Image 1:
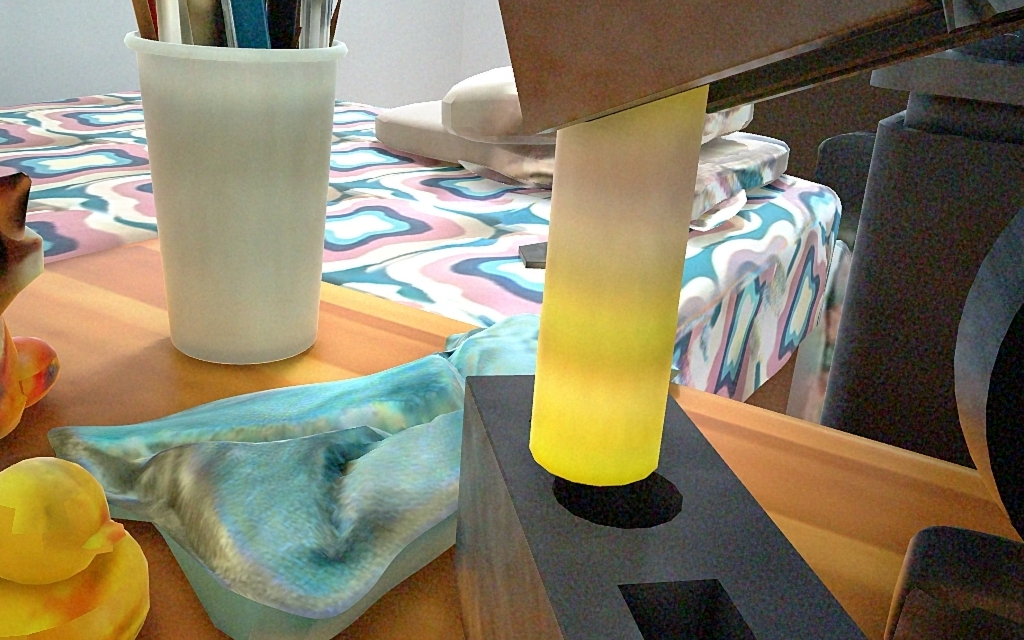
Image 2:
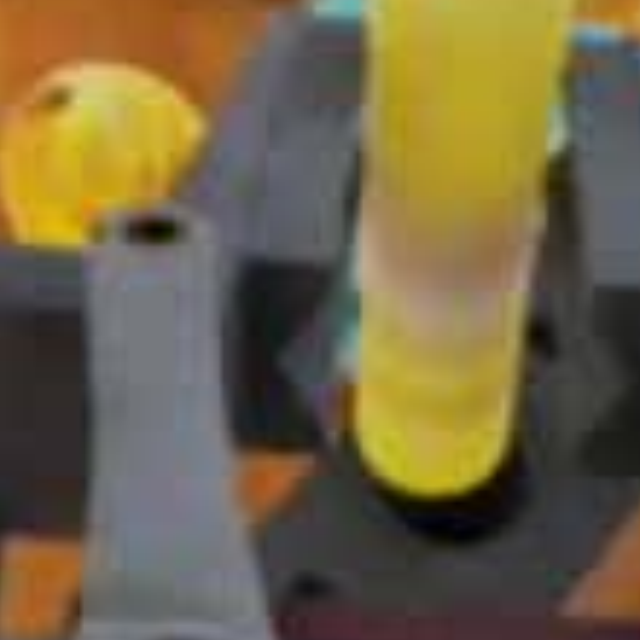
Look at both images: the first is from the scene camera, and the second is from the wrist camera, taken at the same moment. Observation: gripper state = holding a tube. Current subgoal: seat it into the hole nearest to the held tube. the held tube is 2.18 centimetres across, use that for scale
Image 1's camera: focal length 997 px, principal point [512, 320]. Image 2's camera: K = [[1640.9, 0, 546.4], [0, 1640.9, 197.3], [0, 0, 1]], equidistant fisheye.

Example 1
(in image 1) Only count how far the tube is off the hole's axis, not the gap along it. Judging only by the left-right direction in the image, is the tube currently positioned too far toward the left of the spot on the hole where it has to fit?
Yes
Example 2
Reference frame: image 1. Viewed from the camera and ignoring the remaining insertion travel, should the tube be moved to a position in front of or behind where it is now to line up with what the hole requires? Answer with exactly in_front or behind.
behind
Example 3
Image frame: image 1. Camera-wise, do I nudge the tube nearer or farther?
farther
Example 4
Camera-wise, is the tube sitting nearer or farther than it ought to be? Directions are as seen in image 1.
nearer
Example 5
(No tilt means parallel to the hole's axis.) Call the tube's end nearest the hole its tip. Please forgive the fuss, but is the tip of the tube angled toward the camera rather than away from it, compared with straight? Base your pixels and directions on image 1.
No
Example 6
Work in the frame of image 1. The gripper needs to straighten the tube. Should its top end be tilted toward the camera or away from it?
away
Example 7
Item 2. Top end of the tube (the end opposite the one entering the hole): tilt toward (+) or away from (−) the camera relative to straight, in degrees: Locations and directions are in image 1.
2°
